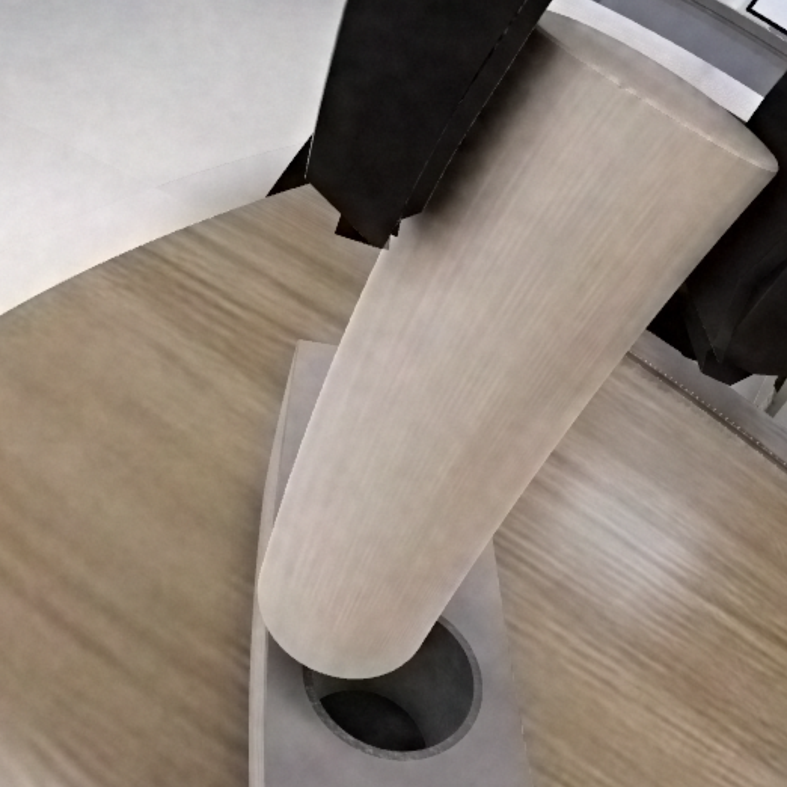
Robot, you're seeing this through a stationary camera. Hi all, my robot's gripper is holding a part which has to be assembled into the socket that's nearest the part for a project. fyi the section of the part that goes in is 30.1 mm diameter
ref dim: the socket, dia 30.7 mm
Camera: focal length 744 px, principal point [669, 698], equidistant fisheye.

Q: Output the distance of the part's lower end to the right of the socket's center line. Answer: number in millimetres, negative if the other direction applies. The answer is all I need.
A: -13
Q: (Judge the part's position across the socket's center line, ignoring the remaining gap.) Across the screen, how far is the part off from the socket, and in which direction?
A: 13 mm to the left
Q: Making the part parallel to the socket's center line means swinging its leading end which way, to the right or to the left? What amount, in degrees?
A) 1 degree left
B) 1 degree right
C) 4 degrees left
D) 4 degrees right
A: D
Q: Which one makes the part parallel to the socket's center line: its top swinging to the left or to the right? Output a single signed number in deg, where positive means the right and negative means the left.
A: -4
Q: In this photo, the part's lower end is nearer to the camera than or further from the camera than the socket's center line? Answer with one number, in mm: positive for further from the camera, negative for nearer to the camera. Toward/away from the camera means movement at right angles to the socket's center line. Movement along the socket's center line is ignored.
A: 1
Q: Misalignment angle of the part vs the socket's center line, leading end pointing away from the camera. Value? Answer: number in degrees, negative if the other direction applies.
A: -1
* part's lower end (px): [343, 601]
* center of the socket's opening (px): [394, 673]
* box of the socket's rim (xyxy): [311, 603, 473, 751]
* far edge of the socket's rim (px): [416, 609]
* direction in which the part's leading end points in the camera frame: [-0.58, 0.46, 0.67]
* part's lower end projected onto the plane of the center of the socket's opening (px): [330, 643]
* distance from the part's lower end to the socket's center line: 13 mm
